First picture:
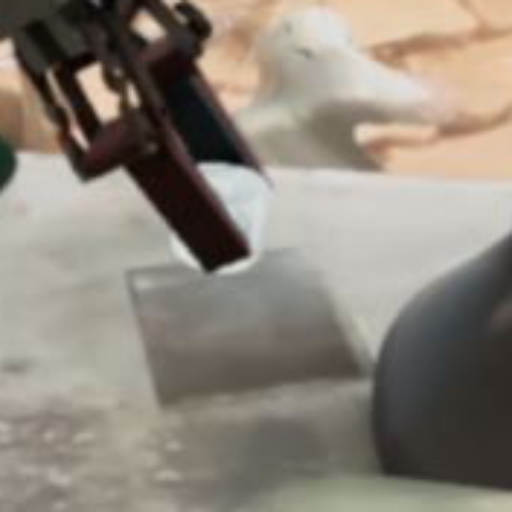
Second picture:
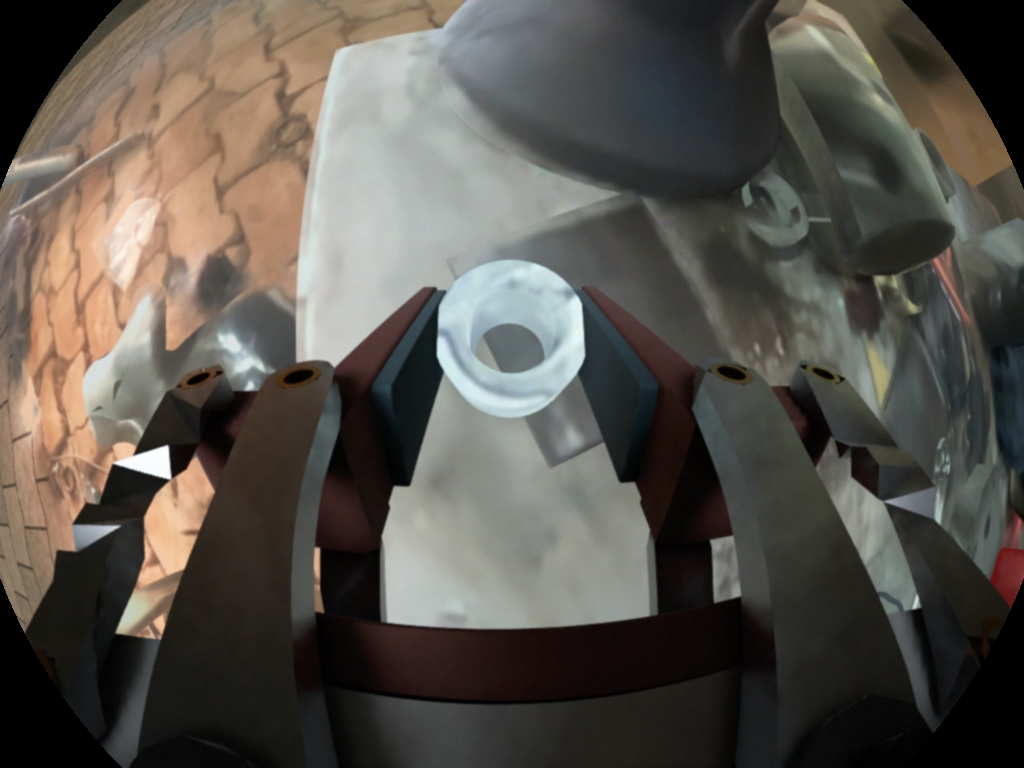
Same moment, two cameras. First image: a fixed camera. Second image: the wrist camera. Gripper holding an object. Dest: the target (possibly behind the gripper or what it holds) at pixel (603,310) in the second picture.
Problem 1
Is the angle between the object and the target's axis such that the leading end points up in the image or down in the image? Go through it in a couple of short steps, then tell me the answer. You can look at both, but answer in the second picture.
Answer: Leading end at (509, 356)
20 mm back along its center line: (510, 337)
If it were straight, that would be at (511, 342)
The difference has a component of 4.8 px up in the image
At about 3.74 px/mm, that's 4.8 / 3.74 = 1.3 mm
Its rear end leans asin(1.3 / 20) = 4° that way, so its leading end points down in the image
So: Down
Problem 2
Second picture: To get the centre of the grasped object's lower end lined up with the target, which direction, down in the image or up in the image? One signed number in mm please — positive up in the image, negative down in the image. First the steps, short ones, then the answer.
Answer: Leading end at (509, 356), target at (603, 310)
Gap along the axis ≈ 9.7 mm
Pushed straight on, it lands at (508, 361)
Its miss has a component of 53.0 px down in the image
Scale that way ≈ 2.81 px/mm
Offset = 53.0 / 2.81 = 18.9 mm
So: 18.9
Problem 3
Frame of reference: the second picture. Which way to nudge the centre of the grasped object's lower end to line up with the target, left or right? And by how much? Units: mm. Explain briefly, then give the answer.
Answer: Leading end at (509, 356), target at (603, 310)
Gap along the axis ≈ 9.7 mm
Pushed straight on, it lands at (508, 361)
Its miss has a component of 96.4 px left
Scale that way ≈ 2.86 px/mm
Offset = 96.4 / 2.86 = 33.7 mm
So: Right, 33.7 mm
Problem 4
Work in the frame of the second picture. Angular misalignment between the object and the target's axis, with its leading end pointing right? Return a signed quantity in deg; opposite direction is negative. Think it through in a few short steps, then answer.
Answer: Leading end at (509, 356)
20 mm back along its center line: (510, 337)
If it were straight, that would be at (511, 342)
The difference has a component of 1.0 px left
At about 3.85 px/mm, that's 1.0 / 3.85 = 0.3 mm
Its rear end leans asin(0.3 / 20) = 1° that way, so its leading end points right
So: 1
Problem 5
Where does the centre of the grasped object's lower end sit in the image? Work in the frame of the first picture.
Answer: (217, 243)
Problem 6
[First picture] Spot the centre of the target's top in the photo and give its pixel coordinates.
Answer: (245, 320)
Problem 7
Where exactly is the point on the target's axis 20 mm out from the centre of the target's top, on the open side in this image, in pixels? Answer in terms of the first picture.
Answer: (246, 280)
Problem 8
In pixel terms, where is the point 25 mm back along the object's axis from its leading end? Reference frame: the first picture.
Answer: (222, 193)
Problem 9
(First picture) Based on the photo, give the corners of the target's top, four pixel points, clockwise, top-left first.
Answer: (122, 267), (317, 243), (384, 380), (160, 411)
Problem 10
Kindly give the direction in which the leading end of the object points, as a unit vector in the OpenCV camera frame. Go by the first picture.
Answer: [-0.03, 0.79, 0.62]
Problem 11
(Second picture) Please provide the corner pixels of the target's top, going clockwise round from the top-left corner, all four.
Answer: (444, 259), (639, 188), (739, 366), (546, 473)
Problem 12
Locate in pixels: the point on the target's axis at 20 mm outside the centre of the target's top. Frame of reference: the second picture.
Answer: (620, 291)
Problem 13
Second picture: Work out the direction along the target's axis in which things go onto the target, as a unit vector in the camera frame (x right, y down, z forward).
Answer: [-0.04, 0.11, 0.99]
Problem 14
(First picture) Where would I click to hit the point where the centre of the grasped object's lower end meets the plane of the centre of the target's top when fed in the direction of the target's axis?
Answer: (217, 262)
